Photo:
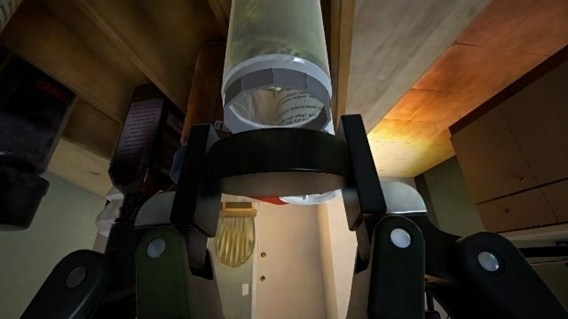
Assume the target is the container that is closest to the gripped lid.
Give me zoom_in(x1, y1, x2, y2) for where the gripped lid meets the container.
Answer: zoom_in(160, 40, 380, 260)
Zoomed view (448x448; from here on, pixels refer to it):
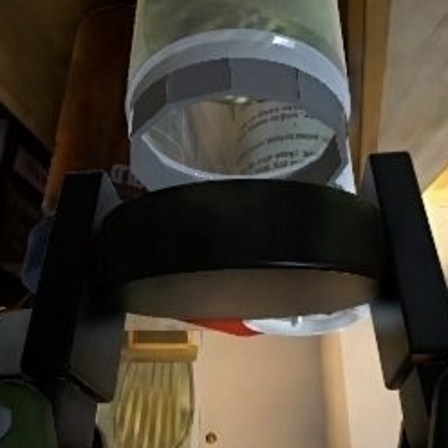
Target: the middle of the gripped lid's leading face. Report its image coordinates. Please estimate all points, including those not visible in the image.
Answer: [242, 234]
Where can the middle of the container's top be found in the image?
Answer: [239, 167]
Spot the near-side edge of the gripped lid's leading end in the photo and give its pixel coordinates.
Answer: [242, 177]
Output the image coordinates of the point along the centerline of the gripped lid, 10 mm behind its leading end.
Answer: [244, 287]
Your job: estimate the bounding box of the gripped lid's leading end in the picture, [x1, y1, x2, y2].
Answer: [99, 177, 383, 267]
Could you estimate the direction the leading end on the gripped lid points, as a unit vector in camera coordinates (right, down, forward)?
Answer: [-0.04, -0.96, 0.29]
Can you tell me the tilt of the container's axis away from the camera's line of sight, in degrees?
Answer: 56 degrees
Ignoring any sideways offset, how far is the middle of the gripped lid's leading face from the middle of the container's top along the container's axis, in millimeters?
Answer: 16.5 mm
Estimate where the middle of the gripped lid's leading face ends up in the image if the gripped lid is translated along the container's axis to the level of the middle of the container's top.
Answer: [241, 160]
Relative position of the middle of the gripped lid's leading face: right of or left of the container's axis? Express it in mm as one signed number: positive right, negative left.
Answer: 0.4
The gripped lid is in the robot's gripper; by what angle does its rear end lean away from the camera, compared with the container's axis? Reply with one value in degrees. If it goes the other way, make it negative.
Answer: 8
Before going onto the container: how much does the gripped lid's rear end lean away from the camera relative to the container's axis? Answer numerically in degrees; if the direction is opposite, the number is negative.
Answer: 8
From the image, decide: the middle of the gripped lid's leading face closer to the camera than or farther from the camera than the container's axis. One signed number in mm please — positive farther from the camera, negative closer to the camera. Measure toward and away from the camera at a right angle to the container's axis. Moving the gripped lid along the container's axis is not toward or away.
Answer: -2.2
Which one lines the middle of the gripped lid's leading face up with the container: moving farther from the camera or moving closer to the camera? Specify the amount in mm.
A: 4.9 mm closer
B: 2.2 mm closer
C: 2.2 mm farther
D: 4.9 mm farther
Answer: C
